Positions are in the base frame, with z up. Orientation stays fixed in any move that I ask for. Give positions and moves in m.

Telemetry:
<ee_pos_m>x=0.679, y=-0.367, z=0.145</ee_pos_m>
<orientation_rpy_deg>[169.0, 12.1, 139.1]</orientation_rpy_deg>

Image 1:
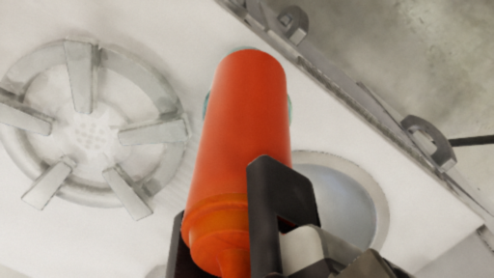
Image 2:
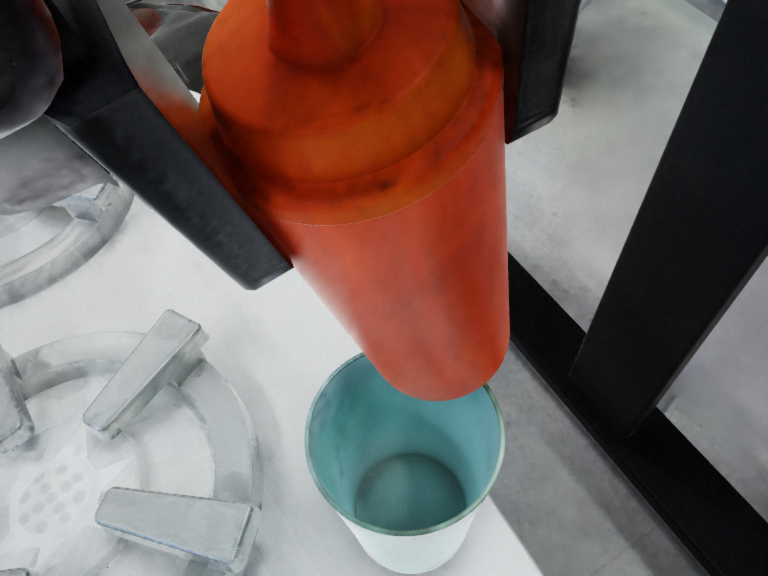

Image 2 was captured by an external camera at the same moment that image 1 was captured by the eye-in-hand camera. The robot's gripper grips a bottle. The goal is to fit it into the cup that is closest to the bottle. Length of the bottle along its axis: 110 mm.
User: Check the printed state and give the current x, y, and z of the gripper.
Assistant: x=0.679, y=-0.367, z=0.145

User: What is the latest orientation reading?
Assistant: [169.0, 12.1, 139.1]
